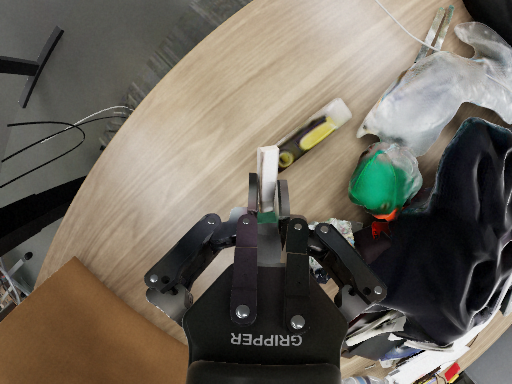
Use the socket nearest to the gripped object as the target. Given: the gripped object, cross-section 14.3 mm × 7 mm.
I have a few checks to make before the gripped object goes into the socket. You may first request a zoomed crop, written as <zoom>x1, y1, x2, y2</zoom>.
<zoom>220, 150, 320, 250</zoom>
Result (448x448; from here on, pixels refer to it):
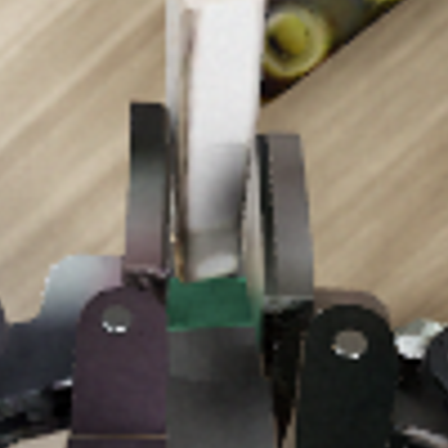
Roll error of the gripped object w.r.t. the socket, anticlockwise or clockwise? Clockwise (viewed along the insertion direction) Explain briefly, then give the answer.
Across its leading end, its midline runs from (176, 277) to (234, 264)
Matched to the socket, that would run from (175, 271) to (236, 271)
So it's rolled about 18° anticlockwise
=> anticlockwise
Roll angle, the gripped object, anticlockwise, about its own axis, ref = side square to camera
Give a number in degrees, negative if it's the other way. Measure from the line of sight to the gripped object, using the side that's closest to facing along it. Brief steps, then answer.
Across its leading end, its midline runs from (176, 277) to (234, 264)
Square to the camera, that would run from (175, 269) to (236, 272)
So it's rolled about 22° anticlockwise
=> 22
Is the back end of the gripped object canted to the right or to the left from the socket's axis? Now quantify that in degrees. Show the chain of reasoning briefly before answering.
Leading end at (205, 271)
50 mm back along its center line: (216, 37)
If it were straight, that would be at (204, 34)
The difference has a component of 12.3 px to the right
At about 6.4 px/mm, that's 12.3 / 6.4 = 1.9 mm
Its back end leans asin(1.9 / 50) = 2° that way, so its leading end points to the left
=> right, 2 degrees
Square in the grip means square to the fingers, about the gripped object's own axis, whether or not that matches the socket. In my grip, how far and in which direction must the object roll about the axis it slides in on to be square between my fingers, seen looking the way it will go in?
21° clockwise
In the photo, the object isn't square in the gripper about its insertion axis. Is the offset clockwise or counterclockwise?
Counterclockwise
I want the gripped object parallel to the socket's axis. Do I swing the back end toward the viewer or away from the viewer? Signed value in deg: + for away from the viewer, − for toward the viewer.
1
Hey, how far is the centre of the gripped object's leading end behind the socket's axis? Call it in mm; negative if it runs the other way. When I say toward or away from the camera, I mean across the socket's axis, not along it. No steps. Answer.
0.1
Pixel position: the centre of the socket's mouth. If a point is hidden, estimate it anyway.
(213, 302)
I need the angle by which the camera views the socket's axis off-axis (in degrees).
46 degrees
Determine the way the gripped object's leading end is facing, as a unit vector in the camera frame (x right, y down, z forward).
[-0.01, 0.78, 0.63]
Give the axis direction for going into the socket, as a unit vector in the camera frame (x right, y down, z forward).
[0.03, 0.79, 0.61]
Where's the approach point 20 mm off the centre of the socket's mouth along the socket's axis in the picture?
(214, 222)
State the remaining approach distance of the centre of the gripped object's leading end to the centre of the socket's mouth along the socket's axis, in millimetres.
8.0 mm
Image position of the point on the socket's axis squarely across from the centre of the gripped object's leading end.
(214, 271)
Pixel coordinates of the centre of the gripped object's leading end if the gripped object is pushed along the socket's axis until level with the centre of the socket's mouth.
(206, 302)
